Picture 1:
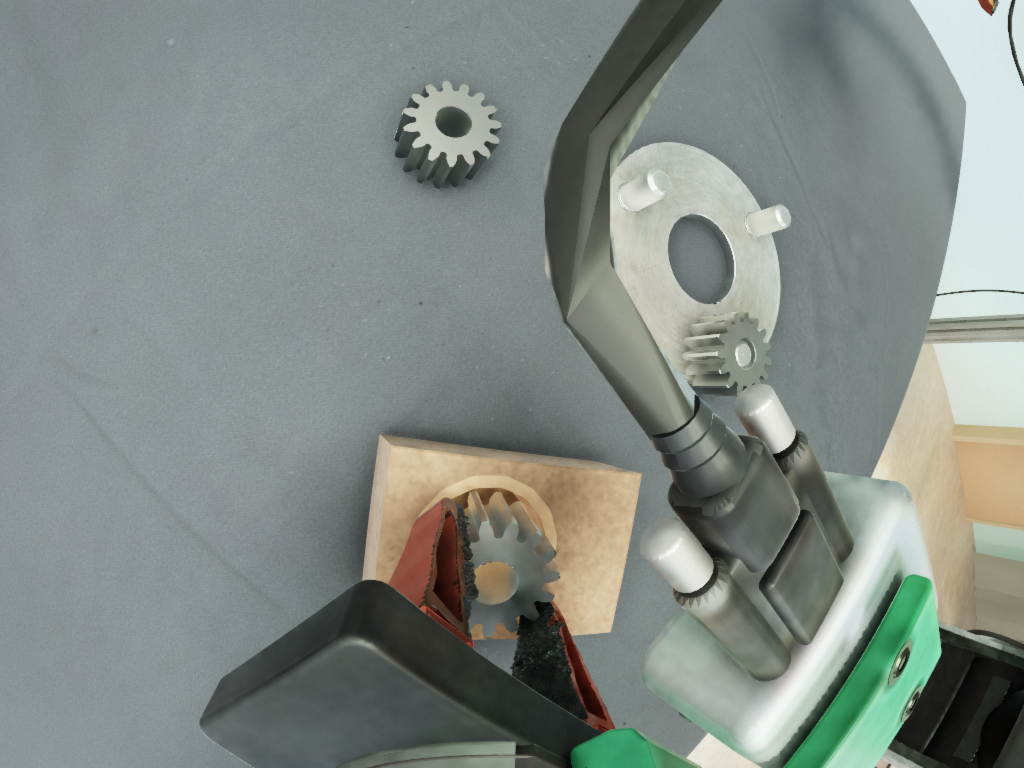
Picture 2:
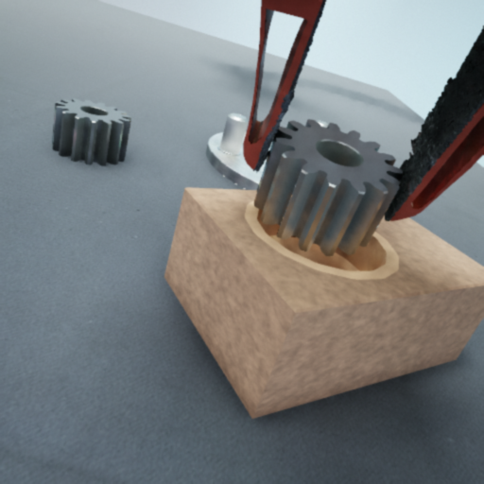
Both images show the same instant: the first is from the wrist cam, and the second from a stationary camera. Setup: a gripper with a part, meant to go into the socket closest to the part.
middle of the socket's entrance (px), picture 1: [486, 550]
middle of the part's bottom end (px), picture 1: [480, 546]
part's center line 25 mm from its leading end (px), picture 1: [493, 583]
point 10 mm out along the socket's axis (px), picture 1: [495, 559]
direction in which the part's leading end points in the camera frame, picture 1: [-0.21, -0.15, 0.97]
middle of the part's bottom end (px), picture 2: [312, 215]
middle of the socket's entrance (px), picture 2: [321, 232]
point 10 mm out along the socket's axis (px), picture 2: [331, 207]
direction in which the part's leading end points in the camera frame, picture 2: [-0.24, 0.74, 0.63]
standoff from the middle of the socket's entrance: 5.4 mm
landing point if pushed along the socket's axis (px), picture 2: [307, 228]
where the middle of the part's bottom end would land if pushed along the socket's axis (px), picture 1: [476, 541]
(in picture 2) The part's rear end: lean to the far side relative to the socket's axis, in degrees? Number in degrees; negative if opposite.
-12.2
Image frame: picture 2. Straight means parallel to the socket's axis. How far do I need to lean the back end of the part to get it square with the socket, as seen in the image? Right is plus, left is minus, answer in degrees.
-2.4°
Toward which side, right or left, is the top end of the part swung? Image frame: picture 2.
right
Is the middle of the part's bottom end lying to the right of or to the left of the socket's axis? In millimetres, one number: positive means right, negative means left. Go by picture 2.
-5.3
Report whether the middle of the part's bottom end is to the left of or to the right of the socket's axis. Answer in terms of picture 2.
left
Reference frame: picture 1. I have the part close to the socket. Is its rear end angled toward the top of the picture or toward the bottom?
Bottom
